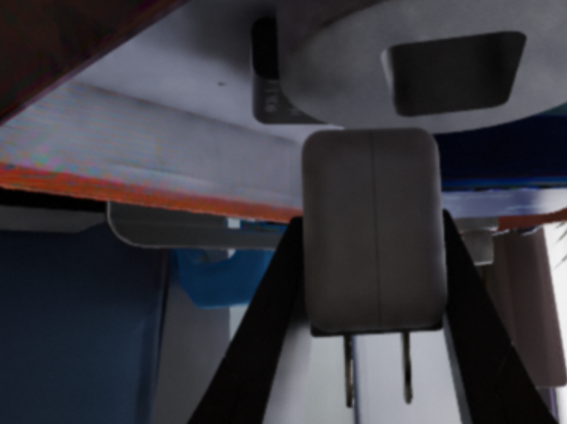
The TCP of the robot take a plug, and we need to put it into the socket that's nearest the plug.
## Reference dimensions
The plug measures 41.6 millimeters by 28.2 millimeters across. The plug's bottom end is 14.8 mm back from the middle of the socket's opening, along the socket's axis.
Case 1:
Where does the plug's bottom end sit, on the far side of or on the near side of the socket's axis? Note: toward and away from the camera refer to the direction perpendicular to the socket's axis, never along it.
Near side

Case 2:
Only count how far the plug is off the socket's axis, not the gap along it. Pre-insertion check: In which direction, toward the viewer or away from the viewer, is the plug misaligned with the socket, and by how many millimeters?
Toward the viewer, 2 mm

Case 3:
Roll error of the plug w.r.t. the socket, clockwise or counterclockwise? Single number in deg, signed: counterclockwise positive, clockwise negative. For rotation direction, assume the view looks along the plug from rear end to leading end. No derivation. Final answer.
-10

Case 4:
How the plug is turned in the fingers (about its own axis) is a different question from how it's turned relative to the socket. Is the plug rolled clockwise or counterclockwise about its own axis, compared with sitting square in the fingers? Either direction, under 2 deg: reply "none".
Clockwise

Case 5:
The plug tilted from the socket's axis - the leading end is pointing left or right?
Right

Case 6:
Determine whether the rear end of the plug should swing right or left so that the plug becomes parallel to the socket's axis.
Right

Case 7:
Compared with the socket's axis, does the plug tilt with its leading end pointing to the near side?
Yes

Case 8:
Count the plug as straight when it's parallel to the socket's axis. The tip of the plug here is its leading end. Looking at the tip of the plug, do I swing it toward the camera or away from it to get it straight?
Away
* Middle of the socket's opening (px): [452, 81]
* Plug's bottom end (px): [366, 145]
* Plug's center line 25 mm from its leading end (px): [371, 251]
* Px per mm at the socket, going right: 4.2
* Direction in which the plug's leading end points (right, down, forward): [-0.05, -0.99, 0.12]
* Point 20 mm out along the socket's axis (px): [460, 160]
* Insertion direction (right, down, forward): [-0.08, -0.98, 0.18]
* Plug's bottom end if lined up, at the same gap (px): [458, 139]
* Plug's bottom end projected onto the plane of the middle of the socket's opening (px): [362, 86]
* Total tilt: 3 deg
